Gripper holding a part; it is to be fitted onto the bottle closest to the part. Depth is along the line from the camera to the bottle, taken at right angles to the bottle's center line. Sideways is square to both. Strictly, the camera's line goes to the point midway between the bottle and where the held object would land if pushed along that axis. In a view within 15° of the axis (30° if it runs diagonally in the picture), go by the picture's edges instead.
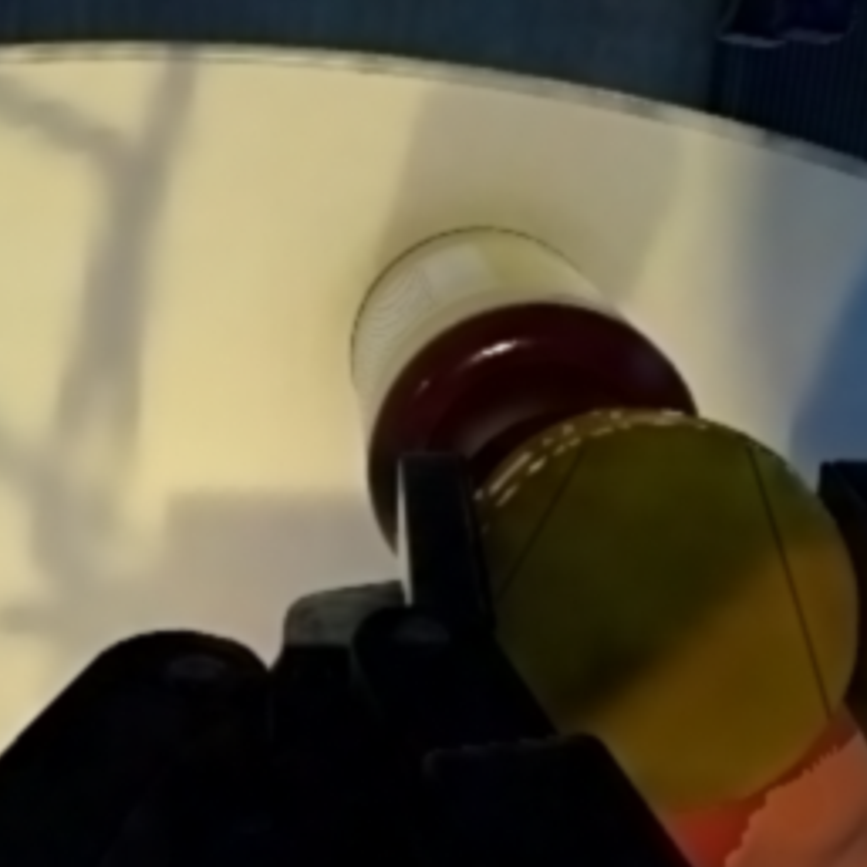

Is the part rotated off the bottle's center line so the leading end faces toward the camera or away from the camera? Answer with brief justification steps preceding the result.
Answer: Leading end at [631, 588]
10 mm back along its center line: [651, 609]
If it were straight, that would be at [652, 625]
The difference has a component of 13.9 px toward the camera
At about 9.0 px/mm, that's 13.9 / 9.0 = 1.5 mm
Its rear end leans asin(1.5 / 10) = 9° that way, so its leading end points away from the camera
So: away
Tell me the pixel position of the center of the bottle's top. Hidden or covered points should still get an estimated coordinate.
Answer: [568, 533]
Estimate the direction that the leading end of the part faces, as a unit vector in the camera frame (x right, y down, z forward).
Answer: [0.01, -0.04, 1.00]
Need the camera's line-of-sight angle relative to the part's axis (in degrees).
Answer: 17°
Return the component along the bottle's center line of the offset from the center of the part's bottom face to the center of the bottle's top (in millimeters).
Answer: 29.2 mm
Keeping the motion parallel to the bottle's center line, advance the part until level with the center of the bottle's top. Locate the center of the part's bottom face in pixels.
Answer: [582, 501]
